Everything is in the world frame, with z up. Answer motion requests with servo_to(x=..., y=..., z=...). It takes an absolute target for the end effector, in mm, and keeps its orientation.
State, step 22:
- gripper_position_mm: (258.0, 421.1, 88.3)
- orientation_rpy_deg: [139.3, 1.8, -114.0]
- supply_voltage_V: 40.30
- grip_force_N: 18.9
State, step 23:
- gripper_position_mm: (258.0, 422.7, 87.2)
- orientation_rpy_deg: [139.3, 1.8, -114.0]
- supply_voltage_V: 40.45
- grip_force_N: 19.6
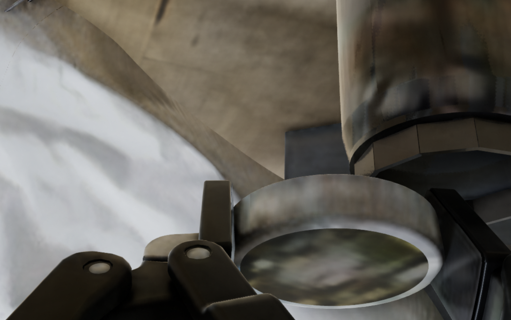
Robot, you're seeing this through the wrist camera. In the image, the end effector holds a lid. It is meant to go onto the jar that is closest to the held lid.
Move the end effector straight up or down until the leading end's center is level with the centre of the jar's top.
servo_to(x=258.0, y=422.7, z=77.9)
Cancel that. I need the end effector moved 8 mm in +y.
servo_to(x=258.0, y=430.7, z=87.2)
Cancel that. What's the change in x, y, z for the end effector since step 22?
(0.0, 1.6, -1.1)
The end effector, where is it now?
(258.0, 422.7, 87.2)
